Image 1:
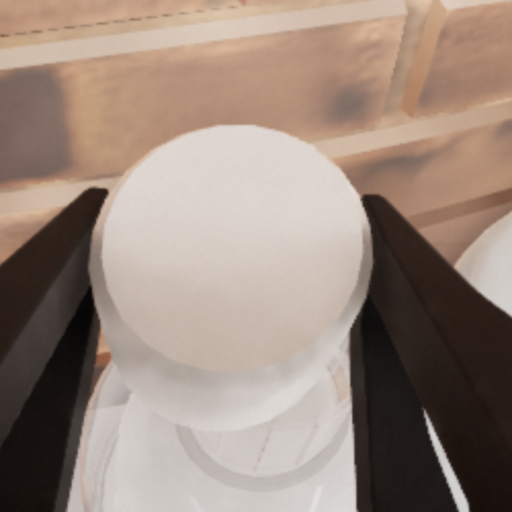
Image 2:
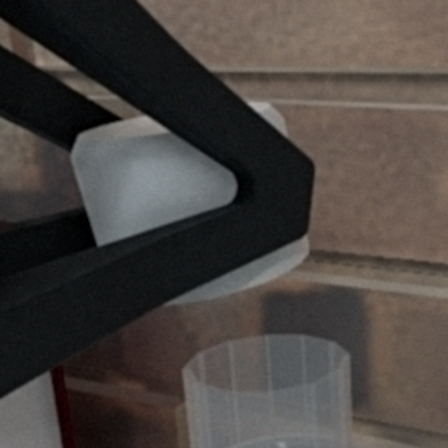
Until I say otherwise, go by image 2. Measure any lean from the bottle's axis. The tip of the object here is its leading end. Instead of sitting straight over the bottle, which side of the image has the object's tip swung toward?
Right
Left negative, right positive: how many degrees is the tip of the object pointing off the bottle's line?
9.0°
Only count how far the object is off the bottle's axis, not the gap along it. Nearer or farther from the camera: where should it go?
nearer
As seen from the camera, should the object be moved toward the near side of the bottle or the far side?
near
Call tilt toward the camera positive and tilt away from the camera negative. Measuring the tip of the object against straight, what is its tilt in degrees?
-4.4°
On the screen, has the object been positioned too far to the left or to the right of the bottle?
It has been positioned too far to the left.
